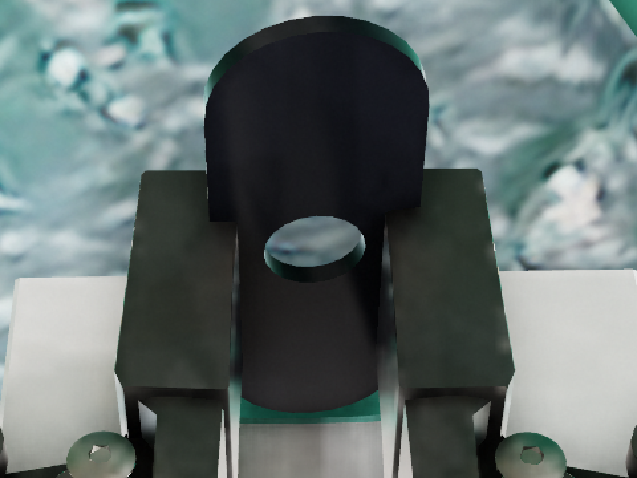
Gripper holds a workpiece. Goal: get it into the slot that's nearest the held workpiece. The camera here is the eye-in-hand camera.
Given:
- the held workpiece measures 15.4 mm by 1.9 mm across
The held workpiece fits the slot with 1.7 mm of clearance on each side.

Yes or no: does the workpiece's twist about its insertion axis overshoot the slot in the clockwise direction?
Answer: No
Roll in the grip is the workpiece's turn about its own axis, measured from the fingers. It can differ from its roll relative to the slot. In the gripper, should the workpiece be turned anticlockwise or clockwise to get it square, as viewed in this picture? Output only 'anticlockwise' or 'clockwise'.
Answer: clockwise
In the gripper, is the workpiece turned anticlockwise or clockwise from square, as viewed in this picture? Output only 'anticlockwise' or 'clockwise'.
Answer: anticlockwise
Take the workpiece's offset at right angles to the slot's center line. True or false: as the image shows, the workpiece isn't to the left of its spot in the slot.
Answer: True
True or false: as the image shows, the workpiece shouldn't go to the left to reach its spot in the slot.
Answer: False
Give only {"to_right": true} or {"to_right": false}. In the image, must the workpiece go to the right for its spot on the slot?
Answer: {"to_right": false}
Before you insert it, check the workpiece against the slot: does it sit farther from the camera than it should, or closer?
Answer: Closer
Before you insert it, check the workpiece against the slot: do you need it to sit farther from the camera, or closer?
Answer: Farther
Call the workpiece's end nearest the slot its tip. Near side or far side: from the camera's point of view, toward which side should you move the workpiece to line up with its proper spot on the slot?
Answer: Far side
